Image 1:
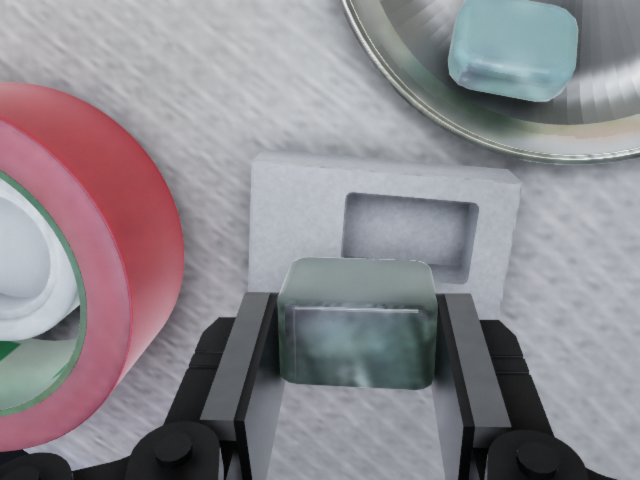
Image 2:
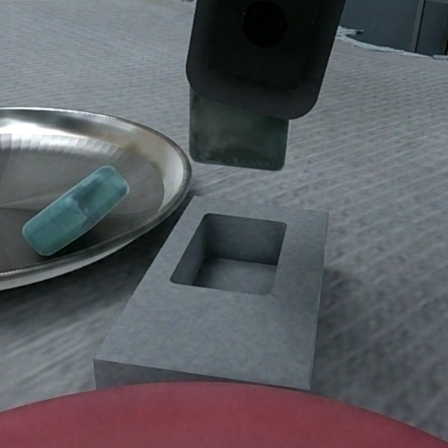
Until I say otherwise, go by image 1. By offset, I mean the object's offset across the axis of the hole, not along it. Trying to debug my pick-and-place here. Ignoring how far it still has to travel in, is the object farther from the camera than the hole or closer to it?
Farther
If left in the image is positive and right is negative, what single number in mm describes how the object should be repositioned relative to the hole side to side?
-12.4 mm
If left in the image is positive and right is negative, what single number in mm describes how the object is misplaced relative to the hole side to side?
+12.4 mm
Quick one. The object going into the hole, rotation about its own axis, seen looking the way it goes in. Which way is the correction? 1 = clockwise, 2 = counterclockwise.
1
